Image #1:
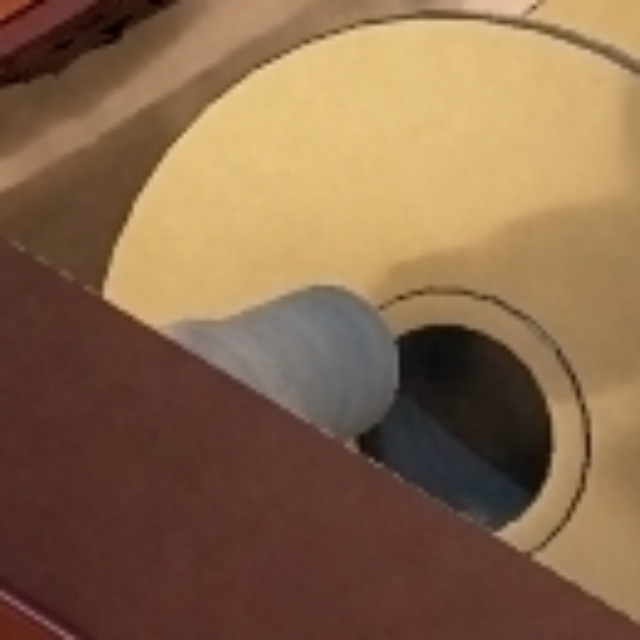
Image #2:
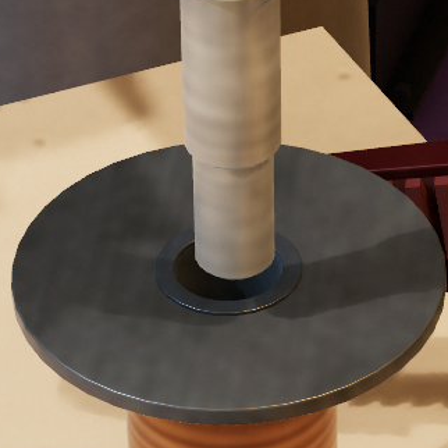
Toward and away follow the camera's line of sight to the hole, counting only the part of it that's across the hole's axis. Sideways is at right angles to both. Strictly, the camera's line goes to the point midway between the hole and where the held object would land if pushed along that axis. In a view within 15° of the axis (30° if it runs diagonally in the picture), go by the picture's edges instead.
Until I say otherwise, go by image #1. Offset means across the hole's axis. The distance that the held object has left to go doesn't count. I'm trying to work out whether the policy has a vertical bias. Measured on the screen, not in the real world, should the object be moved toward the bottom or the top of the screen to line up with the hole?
Bottom
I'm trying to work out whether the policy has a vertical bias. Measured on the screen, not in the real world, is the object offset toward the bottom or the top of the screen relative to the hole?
Top
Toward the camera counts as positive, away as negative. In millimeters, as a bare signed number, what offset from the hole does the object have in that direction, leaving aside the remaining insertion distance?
-2
